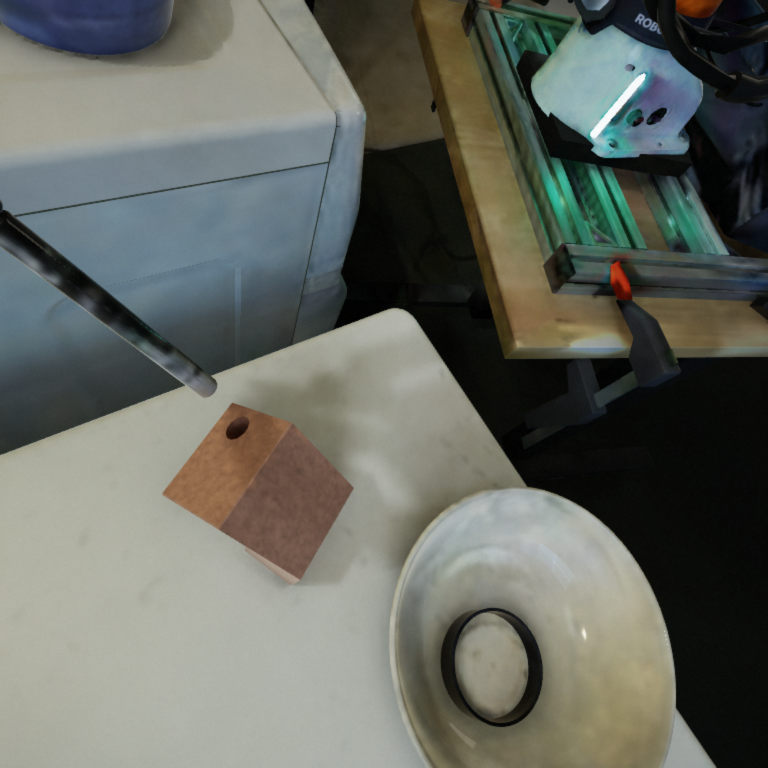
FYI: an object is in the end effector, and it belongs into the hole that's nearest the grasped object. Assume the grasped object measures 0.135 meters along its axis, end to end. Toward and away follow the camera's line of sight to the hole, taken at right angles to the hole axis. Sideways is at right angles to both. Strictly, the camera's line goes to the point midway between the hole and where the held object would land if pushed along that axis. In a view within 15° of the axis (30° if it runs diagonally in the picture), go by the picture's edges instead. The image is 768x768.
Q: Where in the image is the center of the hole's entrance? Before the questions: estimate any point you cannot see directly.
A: x=237, y=427
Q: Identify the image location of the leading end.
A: x=210, y=389
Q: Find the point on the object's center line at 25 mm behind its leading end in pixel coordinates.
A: x=162, y=352
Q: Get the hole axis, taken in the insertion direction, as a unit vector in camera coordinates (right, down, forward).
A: [0.38, 0.60, 0.70]
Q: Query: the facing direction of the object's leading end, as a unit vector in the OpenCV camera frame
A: [0.39, 0.53, 0.75]
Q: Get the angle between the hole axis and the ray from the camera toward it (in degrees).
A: 52
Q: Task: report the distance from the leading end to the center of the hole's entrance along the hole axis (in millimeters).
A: 18
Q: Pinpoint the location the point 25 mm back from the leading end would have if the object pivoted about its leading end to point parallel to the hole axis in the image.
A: x=164, y=347
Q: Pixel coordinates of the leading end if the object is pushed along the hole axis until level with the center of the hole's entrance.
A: x=237, y=415
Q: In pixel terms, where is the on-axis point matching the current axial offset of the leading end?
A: x=209, y=402
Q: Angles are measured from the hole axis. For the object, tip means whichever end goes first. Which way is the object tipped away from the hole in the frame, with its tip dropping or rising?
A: rising
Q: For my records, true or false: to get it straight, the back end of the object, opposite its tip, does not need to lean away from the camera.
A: False
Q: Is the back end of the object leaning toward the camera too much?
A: Yes
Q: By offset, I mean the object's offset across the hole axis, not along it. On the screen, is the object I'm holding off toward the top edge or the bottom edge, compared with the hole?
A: top
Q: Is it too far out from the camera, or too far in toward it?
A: Too far out from the camera, 6 mm.
